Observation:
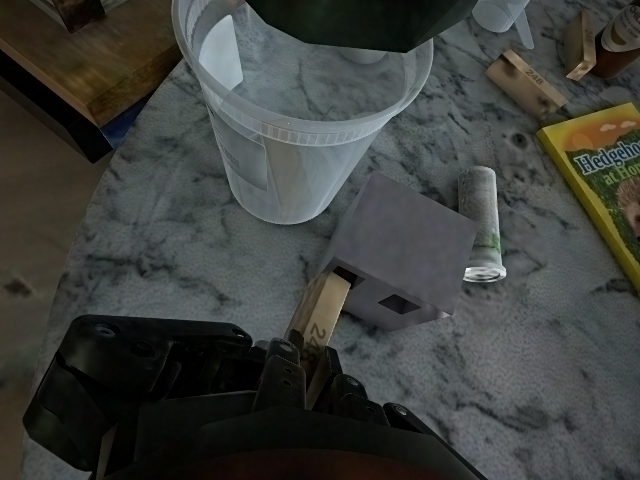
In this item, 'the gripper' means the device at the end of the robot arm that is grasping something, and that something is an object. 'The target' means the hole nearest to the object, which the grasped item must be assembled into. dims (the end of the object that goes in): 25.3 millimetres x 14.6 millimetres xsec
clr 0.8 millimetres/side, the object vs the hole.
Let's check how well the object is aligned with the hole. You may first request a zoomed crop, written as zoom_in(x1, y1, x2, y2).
zoom_in(260, 240, 390, 370)
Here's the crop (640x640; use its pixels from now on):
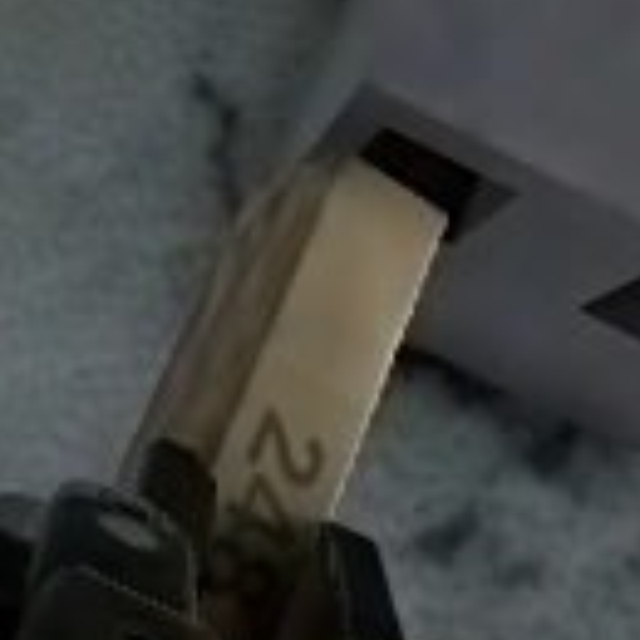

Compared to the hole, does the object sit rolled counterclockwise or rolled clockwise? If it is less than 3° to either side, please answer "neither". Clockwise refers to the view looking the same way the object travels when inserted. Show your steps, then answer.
Across its leading end, its midline runs from (291, 169) to (393, 235)
Matched to the hole, that would run from (286, 174) to (400, 231)
So it's rolled about 15° clockwise
=> clockwise

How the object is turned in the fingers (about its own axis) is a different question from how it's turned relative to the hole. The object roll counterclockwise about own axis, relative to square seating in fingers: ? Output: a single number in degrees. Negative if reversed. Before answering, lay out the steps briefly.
Across its leading end, its midline runs from (291, 169) to (393, 235)
Square in the fingers, that would run from (286, 174) to (400, 231)
So it's rolled about 14° clockwise
=> -14

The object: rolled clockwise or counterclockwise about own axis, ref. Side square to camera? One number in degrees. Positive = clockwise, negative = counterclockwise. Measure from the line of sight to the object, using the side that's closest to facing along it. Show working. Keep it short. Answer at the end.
Across its leading end, its midline runs from (291, 169) to (393, 235)
Square to the camera, that would run from (284, 176) to (401, 229)
So it's rolled about 21° clockwise
=> 21

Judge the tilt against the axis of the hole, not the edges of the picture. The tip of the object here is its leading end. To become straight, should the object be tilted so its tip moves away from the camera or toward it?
It should be tilted so its tip moves toward the camera.

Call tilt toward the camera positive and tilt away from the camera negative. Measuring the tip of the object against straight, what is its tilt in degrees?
-6°

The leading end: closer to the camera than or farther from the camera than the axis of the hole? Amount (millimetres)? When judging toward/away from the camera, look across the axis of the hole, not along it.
0.5 mm closer

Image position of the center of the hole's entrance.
(419, 189)

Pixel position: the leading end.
(343, 202)

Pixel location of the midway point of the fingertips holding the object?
(216, 579)

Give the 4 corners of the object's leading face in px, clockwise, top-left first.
(243, 192), (345, 144), (452, 214), (340, 254)

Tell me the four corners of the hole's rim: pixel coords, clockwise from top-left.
(384, 124), (521, 193), (450, 246), (329, 185)

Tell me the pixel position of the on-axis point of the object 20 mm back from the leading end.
(272, 362)

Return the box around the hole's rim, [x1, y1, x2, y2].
[329, 124, 521, 246]

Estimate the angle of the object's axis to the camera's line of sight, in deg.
67

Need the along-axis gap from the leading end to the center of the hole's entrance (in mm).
5.3

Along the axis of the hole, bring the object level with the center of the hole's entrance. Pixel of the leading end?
(361, 161)
